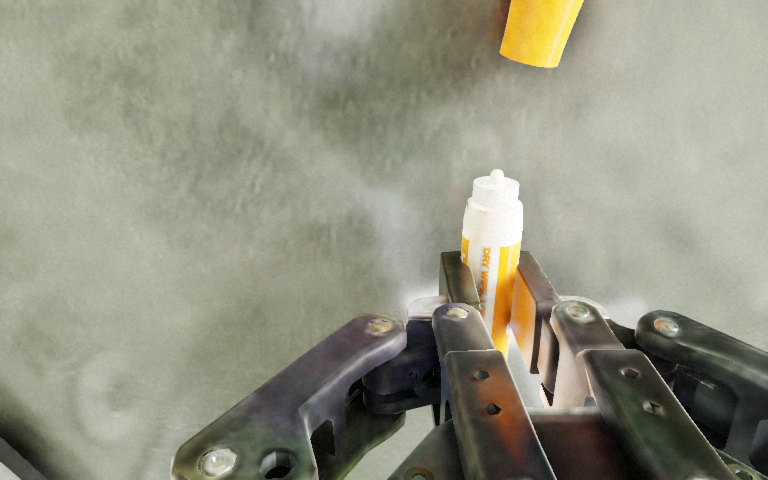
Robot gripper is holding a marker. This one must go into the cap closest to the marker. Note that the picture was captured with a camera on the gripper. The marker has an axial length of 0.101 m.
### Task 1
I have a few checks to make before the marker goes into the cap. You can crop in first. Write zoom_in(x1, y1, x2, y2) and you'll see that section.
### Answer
zoom_in(330, 20, 660, 350)
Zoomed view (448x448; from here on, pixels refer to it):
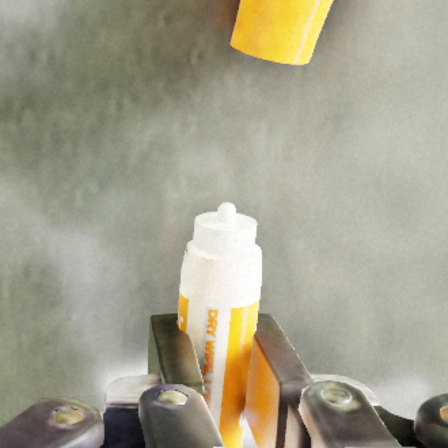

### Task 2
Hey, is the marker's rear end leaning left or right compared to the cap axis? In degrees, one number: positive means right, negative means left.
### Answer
11

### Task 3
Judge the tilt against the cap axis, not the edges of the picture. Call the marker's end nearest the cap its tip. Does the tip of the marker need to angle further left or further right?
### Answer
Further right

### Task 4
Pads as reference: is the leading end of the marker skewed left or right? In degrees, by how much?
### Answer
0°

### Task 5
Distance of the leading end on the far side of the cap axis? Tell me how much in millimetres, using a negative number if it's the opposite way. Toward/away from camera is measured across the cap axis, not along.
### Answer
-7.3

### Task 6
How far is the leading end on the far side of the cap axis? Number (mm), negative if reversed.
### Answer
-7.3

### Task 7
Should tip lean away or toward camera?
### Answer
toward

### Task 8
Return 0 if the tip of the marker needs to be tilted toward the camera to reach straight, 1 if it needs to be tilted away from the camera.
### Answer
0

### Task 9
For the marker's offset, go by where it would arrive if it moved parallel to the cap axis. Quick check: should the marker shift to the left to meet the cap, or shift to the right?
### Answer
It should shift to the left.

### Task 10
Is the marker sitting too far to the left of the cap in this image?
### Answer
No

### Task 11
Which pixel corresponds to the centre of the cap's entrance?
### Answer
(269, 52)

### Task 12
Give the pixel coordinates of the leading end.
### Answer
(227, 202)

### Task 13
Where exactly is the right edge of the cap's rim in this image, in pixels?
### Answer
(305, 60)

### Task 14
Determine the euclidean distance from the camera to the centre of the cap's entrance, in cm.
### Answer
15.1 cm

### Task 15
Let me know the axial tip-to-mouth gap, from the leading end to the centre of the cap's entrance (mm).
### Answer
29.1

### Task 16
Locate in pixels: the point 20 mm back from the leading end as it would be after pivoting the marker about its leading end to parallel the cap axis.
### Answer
(202, 284)

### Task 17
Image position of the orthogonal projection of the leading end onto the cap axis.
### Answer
(227, 189)
